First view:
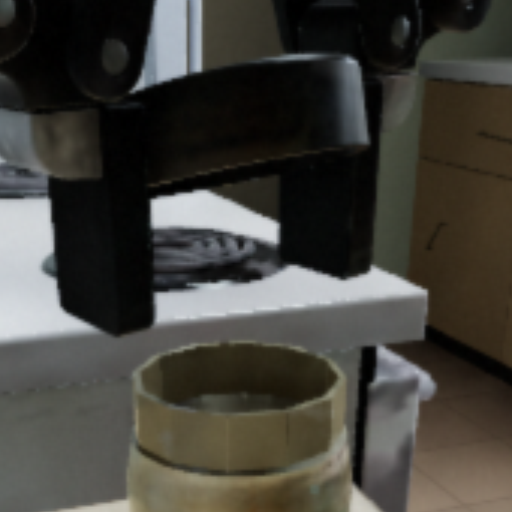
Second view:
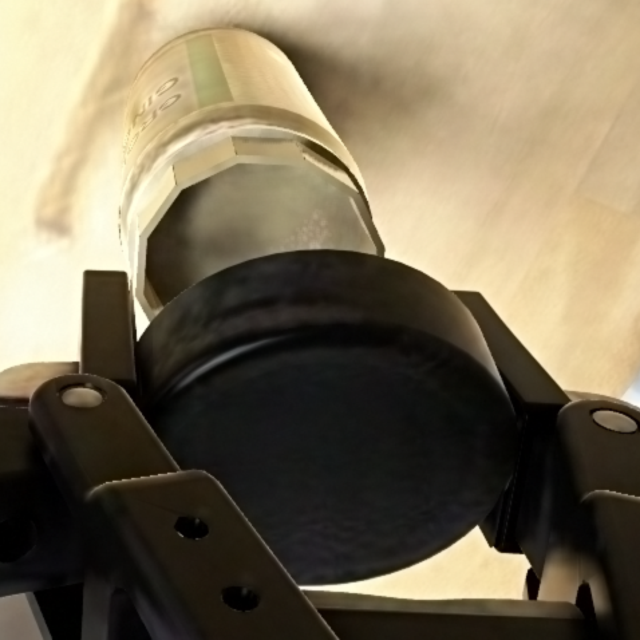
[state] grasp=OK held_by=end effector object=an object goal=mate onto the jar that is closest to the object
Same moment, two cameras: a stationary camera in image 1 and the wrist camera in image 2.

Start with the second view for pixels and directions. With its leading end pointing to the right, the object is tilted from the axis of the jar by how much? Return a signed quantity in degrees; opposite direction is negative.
5
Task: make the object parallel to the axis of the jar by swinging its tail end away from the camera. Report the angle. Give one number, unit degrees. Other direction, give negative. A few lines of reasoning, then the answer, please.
If it were straight, the object would be seen about 31° from end-on
It's seen about 45° from end-on
Its tail end leans 45 - 31 = 14° further from the camera, so its leading end points nearer to the camera
=> -14
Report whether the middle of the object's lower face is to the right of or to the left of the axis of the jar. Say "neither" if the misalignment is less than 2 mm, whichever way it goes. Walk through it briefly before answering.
Leading end at (303, 385), jar at (258, 273)
Gap along the axis ≈ 38.0 mm
Pushed straight on, it lands at (264, 272)
Its miss has a component of 6.3 px to the right
Scale that way ≈ 5.89 px/mm
Offset = 6.3 / 5.89 = 1.1 mm
=> neither
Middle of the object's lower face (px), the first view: (235, 179)
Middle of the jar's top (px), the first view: (238, 374)
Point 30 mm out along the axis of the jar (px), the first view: (238, 222)
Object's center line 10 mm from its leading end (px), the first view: (225, 121)
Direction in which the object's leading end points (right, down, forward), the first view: [0.18, 0.95, 0.26]
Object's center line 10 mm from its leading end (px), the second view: (314, 441)
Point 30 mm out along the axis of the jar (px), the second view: (285, 358)
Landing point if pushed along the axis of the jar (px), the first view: (234, 376)
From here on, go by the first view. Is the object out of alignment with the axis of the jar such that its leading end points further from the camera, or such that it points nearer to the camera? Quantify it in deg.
11 deg nearer
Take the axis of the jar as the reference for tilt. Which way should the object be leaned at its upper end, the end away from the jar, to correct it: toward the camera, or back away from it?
Toward the camera
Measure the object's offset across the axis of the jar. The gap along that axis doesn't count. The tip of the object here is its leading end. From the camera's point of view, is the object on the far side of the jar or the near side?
The near side
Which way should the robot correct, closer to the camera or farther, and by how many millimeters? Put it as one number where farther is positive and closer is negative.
+0.8 mm
